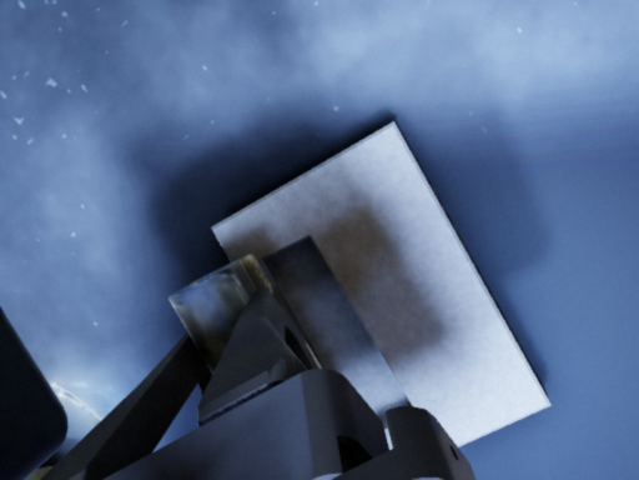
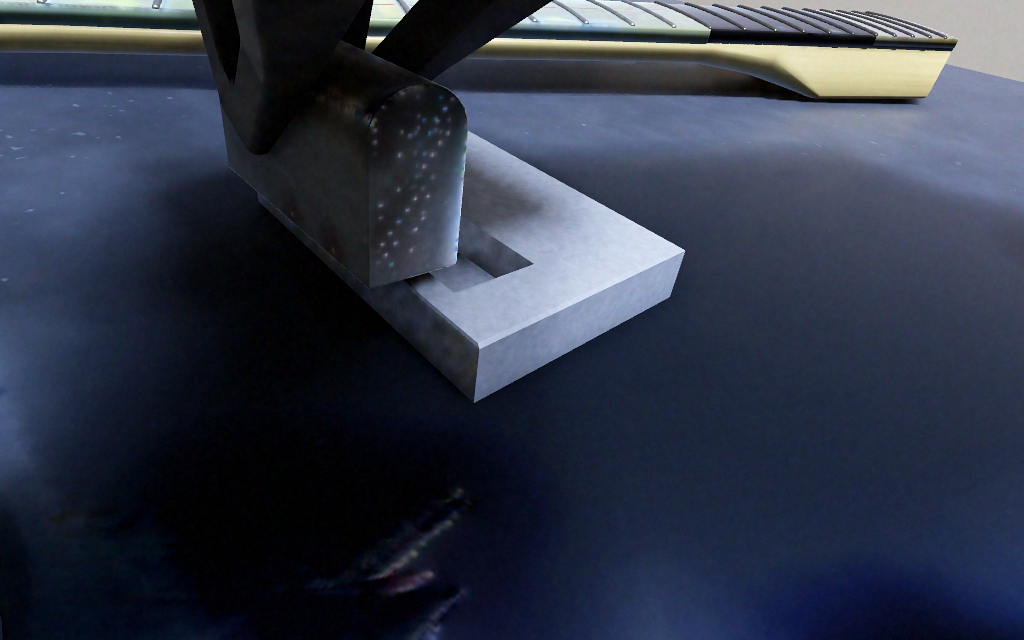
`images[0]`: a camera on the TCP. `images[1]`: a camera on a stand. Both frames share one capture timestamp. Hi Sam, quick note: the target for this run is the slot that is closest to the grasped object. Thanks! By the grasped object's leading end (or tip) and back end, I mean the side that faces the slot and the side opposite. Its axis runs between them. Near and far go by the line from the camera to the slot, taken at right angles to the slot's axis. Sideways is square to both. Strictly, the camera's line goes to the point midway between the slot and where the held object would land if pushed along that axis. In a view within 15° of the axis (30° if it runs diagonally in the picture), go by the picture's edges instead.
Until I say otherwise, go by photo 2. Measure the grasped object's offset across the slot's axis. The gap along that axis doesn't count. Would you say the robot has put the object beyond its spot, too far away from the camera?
No
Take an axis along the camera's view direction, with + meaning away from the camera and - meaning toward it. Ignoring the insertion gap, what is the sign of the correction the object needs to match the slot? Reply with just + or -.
+
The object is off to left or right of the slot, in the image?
Left
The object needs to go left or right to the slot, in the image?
Right
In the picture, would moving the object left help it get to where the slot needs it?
No
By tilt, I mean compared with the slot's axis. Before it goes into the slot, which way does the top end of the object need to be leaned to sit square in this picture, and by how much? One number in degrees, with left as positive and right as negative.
2°
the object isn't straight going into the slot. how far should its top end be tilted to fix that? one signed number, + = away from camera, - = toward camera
-3°
